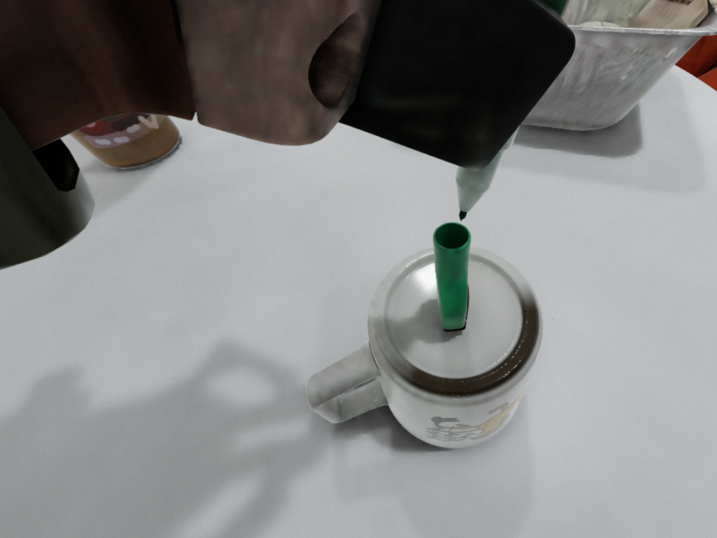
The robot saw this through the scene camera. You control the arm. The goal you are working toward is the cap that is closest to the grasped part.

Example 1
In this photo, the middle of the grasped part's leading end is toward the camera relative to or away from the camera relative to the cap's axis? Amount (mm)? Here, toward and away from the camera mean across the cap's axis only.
0 mm
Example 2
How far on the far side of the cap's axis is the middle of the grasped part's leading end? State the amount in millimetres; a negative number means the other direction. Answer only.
0
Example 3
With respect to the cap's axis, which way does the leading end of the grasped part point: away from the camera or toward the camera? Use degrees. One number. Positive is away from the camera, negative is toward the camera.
2
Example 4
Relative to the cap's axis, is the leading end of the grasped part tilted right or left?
Left
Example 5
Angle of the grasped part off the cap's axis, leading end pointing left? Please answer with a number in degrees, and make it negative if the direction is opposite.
10
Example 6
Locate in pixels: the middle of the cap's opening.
(451, 235)
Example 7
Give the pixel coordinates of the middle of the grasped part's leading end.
(460, 221)
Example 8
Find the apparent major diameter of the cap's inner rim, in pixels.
33 px
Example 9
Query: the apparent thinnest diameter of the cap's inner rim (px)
25 px
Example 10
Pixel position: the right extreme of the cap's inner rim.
(468, 236)
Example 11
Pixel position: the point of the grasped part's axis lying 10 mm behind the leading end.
(469, 192)
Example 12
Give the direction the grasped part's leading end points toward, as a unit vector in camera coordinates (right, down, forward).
[-0.13, 0.49, 0.86]
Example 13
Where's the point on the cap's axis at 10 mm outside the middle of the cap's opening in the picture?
(452, 209)
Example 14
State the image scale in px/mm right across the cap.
3.6
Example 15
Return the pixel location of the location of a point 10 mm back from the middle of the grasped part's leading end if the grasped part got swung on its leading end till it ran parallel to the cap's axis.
(462, 191)
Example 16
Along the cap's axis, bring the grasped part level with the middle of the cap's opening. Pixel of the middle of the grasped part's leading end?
(460, 234)
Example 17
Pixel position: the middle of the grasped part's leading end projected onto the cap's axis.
(452, 222)
